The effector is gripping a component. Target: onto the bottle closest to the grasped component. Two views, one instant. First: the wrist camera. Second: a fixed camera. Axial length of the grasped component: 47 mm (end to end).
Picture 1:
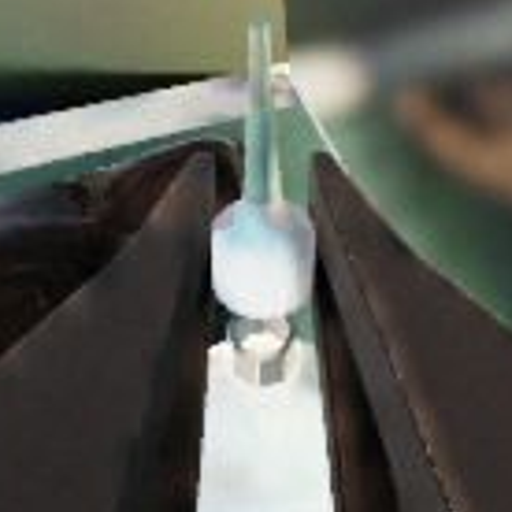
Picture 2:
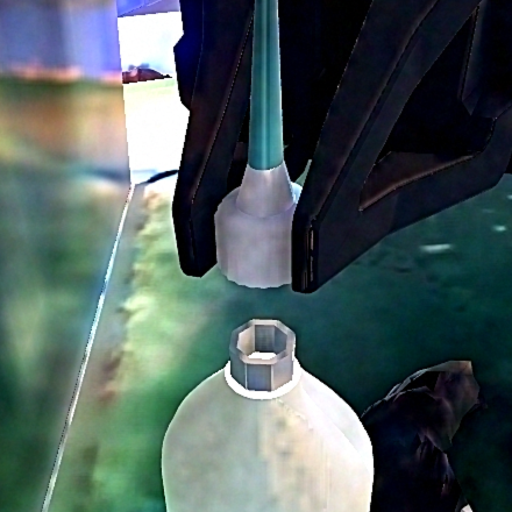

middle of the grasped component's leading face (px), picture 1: (263, 276)
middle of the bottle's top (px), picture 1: (262, 329)
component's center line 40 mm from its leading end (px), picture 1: (259, 69)
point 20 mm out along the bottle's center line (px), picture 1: (261, 251)
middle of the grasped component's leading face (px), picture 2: (265, 258)
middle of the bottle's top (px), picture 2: (262, 341)
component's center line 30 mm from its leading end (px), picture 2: (266, 86)
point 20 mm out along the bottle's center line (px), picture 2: (261, 256)
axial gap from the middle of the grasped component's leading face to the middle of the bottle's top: 17.4 mm
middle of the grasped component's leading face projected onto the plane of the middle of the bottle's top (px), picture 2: (265, 331)
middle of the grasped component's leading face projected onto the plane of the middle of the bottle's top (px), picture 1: (263, 343)

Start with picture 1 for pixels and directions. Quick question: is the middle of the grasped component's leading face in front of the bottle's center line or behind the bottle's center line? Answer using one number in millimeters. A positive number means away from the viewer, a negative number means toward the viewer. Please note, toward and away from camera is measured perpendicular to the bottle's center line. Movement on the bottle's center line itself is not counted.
-2.7
